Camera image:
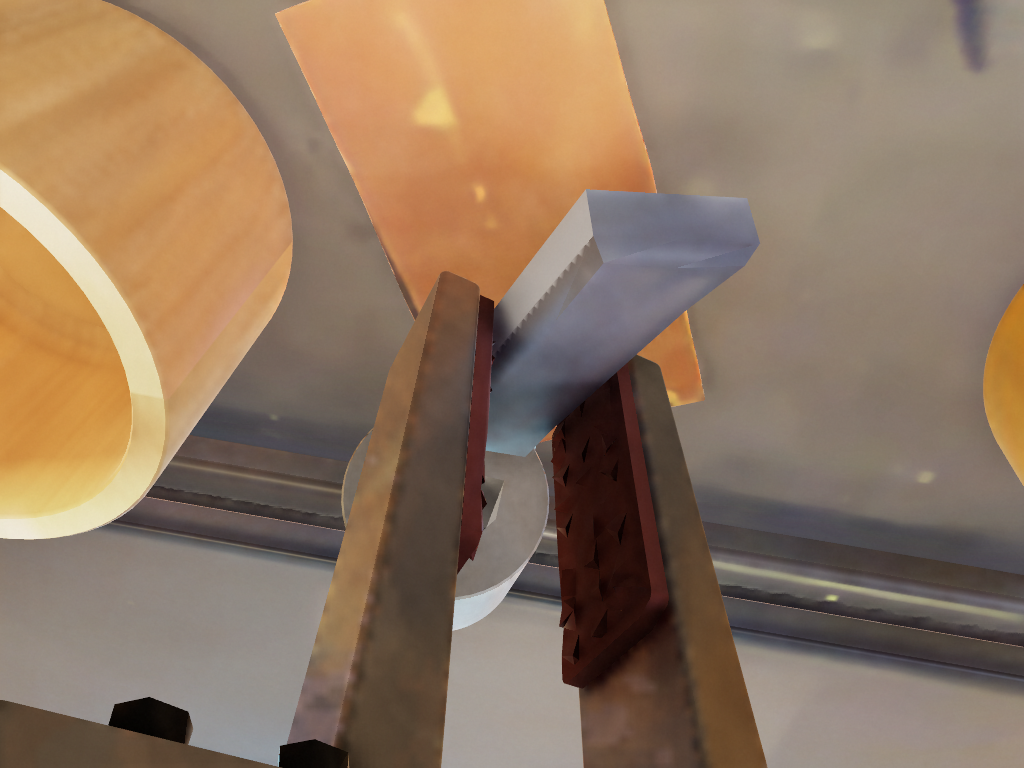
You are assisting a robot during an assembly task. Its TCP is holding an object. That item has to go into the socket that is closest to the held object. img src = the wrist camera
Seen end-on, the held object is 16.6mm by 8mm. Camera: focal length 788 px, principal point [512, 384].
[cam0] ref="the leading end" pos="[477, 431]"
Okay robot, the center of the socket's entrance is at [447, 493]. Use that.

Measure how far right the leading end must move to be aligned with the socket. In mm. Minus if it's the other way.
-2.6
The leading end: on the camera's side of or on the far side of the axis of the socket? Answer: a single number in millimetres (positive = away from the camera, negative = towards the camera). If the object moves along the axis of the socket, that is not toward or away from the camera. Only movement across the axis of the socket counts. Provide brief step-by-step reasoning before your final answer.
Leading end at [477, 431], socket at [447, 493]
Gap along the axis ≈ 20.1 mm
Pushed straight in, it lands at [466, 474]
Its miss has a component of 22.5 px away from the camera
Scale that way ≈ 5.61 px/mm
Offset = 22.5 / 5.61 = 4.0 mm
Answer: 4.0
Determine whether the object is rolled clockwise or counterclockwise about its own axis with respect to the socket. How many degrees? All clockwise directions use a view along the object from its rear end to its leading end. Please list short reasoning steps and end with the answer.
Across its leading end, its midline runs from [424, 424] to [526, 437]
Matched to the socket, that would run from [426, 411] to [526, 450]
So it's rolled about 15° counterclockwise
Answer: counterclockwise, 15°
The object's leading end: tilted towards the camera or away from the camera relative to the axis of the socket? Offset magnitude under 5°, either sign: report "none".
towards
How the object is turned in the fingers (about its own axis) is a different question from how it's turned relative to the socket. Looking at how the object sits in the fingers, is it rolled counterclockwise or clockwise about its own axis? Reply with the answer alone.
counterclockwise
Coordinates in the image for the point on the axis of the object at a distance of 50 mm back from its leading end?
[676, 222]
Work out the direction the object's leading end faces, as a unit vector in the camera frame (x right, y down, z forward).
[-0.43, 0.46, 0.77]
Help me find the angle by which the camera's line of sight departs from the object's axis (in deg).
35°
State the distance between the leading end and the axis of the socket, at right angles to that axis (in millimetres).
4.8 mm
